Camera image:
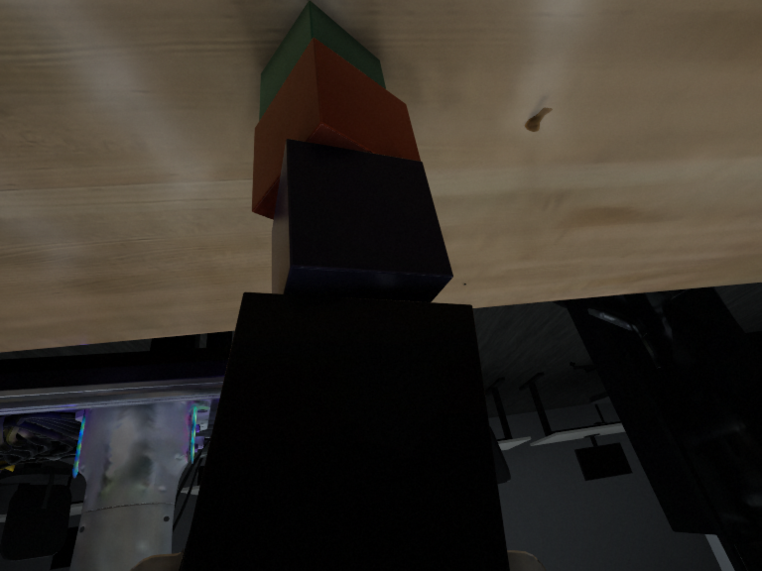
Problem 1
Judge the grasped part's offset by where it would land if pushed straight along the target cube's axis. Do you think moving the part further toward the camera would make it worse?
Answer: No
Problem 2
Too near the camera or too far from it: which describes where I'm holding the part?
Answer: Too far from it.
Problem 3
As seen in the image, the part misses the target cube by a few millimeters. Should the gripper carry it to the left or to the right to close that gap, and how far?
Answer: To the right, 2 mm
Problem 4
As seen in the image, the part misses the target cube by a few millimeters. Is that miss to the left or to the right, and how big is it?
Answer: To the left, 2 mm
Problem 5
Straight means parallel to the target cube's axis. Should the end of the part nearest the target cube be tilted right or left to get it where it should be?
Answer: left
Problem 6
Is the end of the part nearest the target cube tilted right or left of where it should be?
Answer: right
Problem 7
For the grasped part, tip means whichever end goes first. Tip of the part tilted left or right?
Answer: Right
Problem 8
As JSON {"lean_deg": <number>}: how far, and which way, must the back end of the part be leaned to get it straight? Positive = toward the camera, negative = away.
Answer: {"lean_deg": -2.9}
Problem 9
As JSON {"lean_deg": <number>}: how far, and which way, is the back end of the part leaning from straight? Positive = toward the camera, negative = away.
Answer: {"lean_deg": 2.9}
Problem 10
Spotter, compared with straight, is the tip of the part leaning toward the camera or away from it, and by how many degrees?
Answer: Away from the camera, 2.9°
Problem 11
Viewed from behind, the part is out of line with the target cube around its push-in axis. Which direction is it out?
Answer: Counterclockwise
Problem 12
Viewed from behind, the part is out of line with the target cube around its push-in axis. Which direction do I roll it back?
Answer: Clockwise
